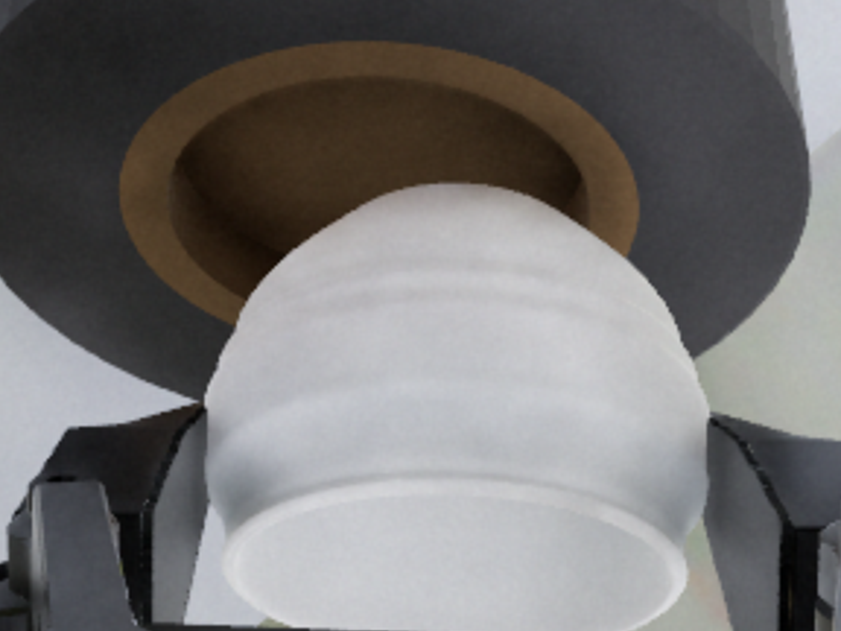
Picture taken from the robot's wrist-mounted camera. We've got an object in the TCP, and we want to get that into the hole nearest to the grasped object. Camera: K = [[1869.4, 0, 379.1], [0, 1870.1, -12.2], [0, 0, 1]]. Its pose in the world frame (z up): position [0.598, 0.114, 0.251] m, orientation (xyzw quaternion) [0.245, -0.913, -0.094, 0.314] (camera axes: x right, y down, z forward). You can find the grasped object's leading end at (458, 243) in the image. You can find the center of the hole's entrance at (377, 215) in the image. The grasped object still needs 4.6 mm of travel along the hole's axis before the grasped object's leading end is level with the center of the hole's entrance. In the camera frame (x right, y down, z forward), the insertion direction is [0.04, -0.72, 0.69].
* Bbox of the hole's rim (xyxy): [167, 76, 590, 333]
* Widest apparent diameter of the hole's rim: 423 px
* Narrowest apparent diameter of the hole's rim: 256 px
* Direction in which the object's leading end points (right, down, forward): [0.04, -0.79, 0.62]
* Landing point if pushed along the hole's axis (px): (458, 215)

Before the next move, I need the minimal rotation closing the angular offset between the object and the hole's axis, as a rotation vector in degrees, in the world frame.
[4, 3, -3]

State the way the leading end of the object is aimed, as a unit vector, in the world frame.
[-0.10, -0.69, -0.72]

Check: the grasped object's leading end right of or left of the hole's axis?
Right

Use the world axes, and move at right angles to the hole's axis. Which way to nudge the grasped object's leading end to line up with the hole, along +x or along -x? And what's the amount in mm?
6.8 mm +x

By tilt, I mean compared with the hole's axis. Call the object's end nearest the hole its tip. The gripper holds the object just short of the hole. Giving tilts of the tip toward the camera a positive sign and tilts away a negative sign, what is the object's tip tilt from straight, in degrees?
+5.7°

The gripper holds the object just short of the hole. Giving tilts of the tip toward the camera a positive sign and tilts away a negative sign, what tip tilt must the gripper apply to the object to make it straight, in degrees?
-5.7°
